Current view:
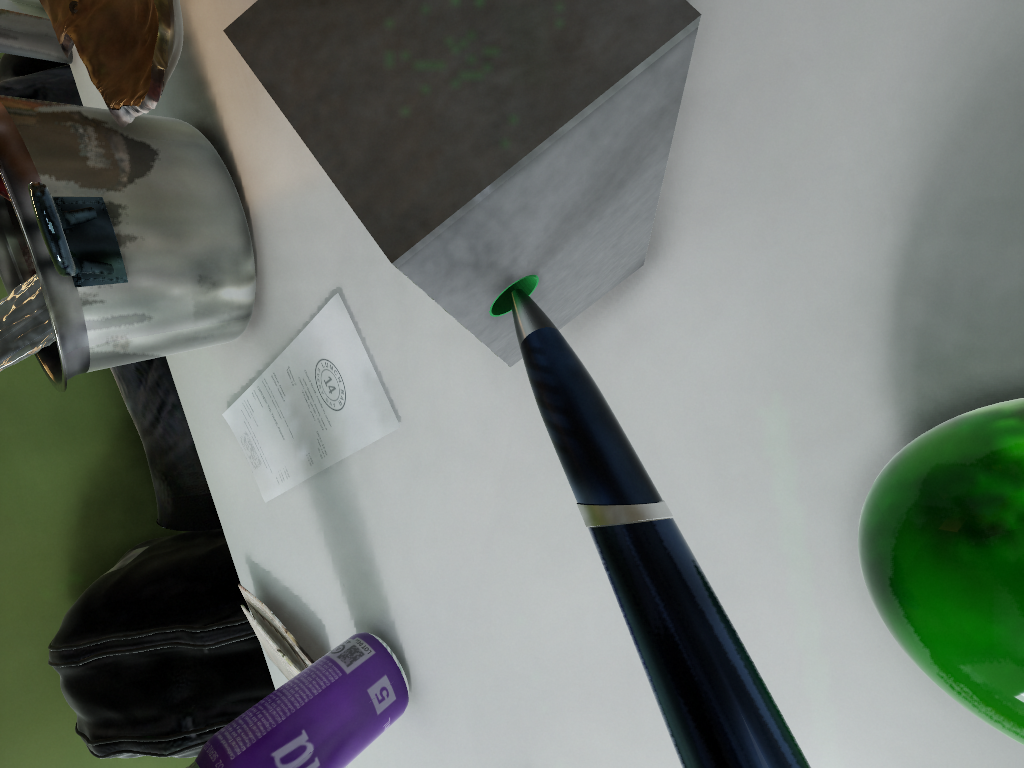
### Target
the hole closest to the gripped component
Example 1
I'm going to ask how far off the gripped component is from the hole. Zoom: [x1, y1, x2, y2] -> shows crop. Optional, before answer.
[480, 200, 730, 450]
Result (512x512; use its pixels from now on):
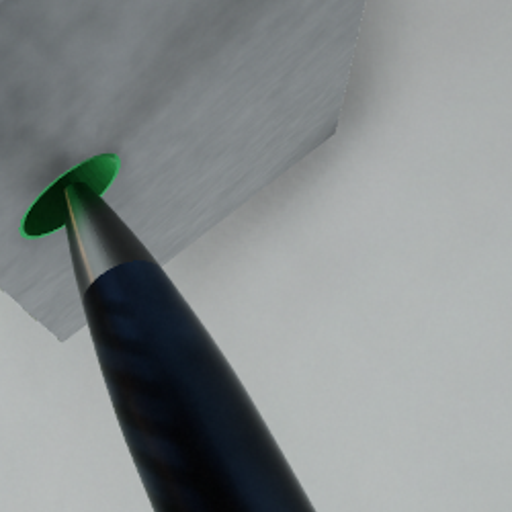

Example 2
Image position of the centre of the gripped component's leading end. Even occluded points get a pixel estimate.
(76, 193)

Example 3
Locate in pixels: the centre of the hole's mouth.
(70, 197)

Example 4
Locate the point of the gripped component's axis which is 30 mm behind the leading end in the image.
(188, 423)

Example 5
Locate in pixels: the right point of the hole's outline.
(115, 160)

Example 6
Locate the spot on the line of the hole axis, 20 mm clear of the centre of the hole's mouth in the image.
(186, 345)

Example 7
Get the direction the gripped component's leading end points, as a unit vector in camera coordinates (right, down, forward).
[-0.31, -0.76, 0.58]

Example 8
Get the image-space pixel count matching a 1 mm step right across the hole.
9.6

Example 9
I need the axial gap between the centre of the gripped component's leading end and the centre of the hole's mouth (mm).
0.9 mm

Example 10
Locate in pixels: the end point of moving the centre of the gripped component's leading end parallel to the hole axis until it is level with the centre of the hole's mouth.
(71, 187)

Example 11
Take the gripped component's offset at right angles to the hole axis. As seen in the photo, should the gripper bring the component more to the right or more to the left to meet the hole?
It should bring it more to the left.

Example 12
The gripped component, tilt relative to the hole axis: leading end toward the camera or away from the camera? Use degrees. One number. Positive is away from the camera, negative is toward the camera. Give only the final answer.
25

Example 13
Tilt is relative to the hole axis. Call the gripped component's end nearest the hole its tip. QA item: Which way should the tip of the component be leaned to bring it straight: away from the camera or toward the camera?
The tip should be leaned 25° toward the camera.

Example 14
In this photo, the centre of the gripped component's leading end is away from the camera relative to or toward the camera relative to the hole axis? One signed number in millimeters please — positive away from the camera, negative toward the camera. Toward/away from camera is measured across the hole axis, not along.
-2.2

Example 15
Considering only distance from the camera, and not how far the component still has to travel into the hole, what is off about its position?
It is too close to the camera

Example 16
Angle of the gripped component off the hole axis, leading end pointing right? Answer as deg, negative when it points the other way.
9

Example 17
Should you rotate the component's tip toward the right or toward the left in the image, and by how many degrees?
Toward the left, 9°
